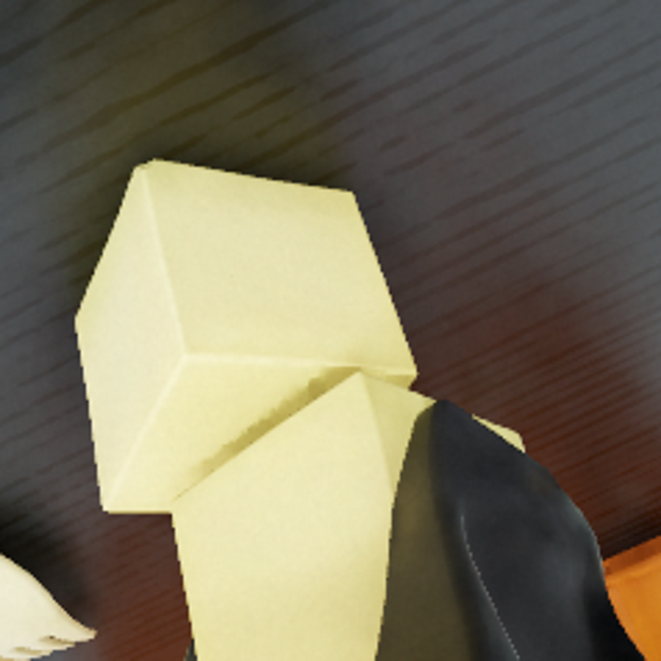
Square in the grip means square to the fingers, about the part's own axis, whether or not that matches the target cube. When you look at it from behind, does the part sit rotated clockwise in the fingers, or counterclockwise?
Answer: clockwise
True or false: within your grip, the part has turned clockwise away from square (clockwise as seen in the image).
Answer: True
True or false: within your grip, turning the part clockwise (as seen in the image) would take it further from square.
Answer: True
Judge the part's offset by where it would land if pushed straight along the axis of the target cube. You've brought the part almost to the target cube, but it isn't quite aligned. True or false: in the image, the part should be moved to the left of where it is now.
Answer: True
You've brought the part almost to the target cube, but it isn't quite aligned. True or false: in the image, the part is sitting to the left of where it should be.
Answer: False
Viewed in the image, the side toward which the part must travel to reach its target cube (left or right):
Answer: Left
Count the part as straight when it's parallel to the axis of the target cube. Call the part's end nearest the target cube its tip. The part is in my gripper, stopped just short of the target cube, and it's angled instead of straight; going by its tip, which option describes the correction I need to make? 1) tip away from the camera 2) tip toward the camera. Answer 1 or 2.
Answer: 1
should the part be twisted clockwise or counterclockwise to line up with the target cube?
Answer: counterclockwise
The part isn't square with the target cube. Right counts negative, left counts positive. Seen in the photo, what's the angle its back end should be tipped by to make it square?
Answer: -3°
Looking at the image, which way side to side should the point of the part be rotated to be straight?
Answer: Left
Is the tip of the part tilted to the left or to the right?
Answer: The tip is tilted to the right.
